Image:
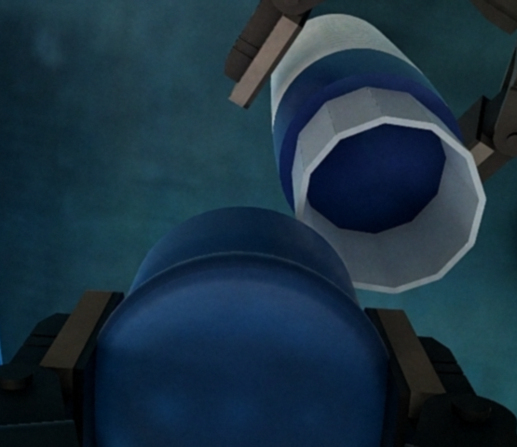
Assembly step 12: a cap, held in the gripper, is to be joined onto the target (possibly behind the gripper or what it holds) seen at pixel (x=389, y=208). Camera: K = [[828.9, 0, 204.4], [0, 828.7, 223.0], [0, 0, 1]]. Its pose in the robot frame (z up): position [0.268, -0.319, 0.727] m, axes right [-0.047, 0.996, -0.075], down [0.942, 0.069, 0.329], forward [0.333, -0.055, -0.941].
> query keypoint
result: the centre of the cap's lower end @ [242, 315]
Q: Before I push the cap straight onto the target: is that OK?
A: Not yet. Shift the cap 32.8 mm to the right and 11.3 mm toward the viewer. Then push it straight on.
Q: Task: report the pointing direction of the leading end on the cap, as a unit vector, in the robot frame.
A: [0.03, -0.01, -1.00]
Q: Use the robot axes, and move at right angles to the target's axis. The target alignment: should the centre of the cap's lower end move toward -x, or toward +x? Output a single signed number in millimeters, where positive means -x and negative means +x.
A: +18.3
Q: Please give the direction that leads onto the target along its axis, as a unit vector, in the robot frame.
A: [0.00, 0.00, -1.00]
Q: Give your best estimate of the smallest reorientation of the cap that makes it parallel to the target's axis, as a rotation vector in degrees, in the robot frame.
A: [1, 2, 0]
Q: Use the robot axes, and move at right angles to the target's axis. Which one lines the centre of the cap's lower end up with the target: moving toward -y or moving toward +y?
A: +y
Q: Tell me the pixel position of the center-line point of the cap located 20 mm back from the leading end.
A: [240, 361]
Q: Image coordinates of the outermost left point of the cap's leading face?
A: [131, 330]
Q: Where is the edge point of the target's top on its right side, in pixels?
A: [485, 194]
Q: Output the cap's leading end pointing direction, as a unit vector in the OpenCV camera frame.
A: [0.06, -0.30, 0.95]
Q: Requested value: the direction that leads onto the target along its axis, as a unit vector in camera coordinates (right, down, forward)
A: [0.08, -0.33, 0.94]
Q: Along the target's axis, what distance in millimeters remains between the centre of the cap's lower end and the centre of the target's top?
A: 18.9 mm
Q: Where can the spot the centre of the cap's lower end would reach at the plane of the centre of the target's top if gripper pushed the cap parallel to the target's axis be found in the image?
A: [245, 278]
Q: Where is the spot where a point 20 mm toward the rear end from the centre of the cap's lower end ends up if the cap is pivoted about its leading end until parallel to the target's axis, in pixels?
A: [238, 364]
